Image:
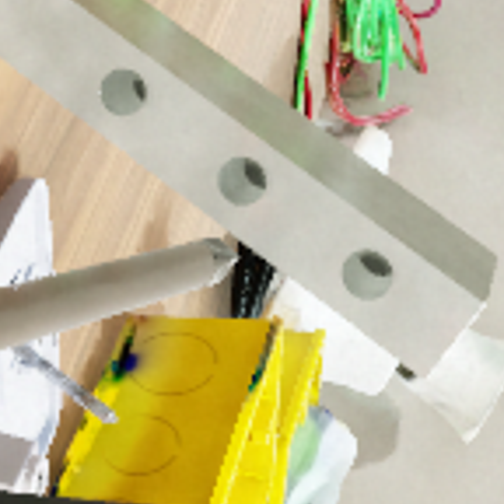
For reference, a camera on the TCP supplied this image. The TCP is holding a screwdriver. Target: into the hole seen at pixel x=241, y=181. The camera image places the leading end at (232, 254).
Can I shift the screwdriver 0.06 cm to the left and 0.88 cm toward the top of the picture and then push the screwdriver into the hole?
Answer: Not yet. Swing the screwdriver's tail end 8° to the right and 3° toward the bottom of the picture, pivoting on its leading end. Then make that move, and guide it straight in.
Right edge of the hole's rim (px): (266, 182)
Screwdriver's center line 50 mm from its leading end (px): (81, 295)
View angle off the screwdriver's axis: 19°
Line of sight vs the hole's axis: 13°
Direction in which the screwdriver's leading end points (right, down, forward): [0.47, 0.06, 0.88]
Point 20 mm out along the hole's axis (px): (212, 198)

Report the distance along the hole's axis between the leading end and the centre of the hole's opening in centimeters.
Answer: Hard to tell from nearly end-on: roughly 0.00 to 2.00 cm. A side view would help.
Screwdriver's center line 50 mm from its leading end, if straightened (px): (140, 327)
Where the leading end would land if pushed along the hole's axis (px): (246, 243)
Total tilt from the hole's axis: 8°
